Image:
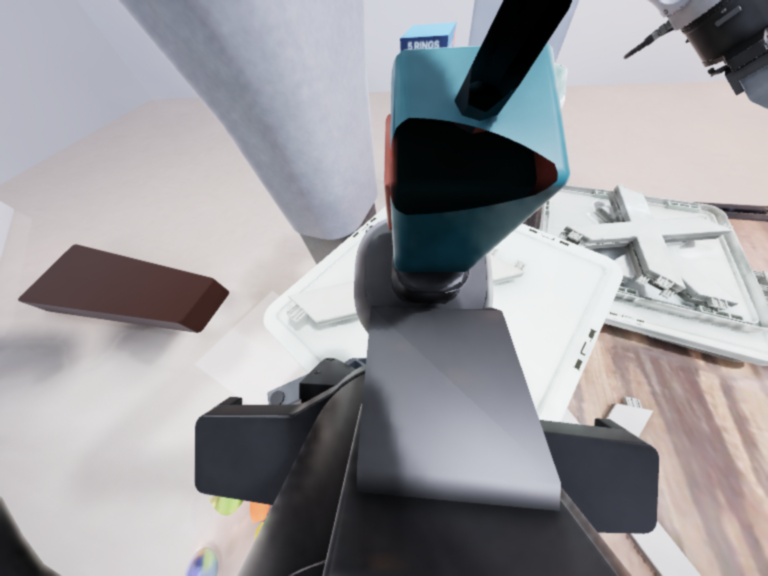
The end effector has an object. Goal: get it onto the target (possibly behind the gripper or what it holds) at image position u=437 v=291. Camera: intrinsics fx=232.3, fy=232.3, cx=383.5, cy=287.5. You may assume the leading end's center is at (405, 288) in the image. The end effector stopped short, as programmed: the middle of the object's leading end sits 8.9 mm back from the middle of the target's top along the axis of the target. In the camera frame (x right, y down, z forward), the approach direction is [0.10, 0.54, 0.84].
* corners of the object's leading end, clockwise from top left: (282, 308), (399, 205), (525, 269), (417, 435)
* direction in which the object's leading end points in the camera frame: [0.05, 0.51, 0.86]
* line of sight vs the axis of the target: 32 degrees
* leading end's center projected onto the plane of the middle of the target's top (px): (406, 293)
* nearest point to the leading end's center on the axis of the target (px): (438, 286)

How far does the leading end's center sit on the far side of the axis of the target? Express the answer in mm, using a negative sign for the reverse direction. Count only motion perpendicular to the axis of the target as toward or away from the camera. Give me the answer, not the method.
-4.8

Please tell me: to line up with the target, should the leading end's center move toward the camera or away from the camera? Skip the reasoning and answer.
away

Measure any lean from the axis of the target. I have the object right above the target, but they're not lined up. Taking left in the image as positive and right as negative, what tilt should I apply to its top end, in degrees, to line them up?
3°

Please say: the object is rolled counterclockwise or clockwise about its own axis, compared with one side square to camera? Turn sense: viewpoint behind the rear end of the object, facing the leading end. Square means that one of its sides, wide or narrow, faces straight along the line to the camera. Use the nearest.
clockwise

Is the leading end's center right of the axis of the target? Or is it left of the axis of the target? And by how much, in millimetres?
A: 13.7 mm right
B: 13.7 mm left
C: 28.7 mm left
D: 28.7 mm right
C

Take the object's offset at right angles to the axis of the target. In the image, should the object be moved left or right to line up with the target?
Right
